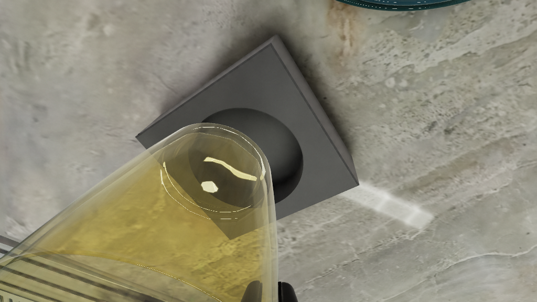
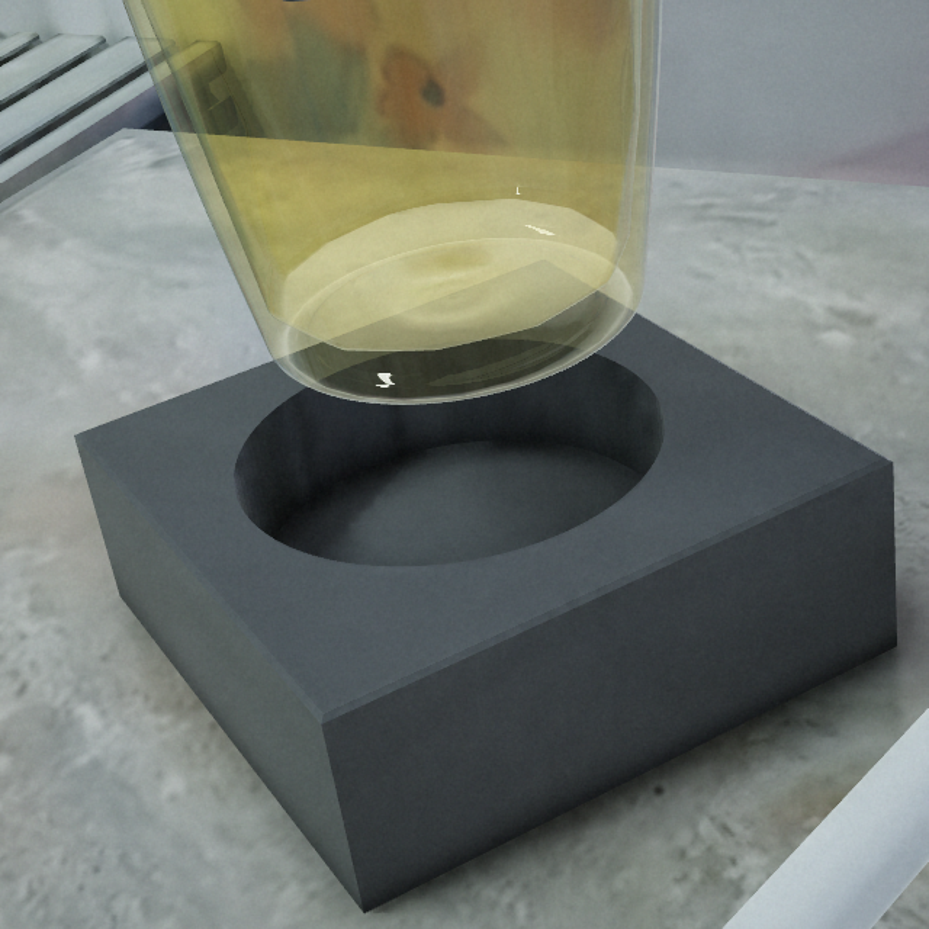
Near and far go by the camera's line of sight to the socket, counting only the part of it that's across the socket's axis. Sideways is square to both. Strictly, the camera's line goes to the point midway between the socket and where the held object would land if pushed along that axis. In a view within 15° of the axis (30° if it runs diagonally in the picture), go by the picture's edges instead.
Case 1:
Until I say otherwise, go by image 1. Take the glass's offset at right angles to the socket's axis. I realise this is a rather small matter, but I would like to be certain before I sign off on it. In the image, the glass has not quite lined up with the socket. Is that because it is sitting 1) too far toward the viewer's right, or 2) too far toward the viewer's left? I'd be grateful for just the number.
2
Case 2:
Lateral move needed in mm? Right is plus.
13 mm
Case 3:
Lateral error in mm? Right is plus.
-13 mm
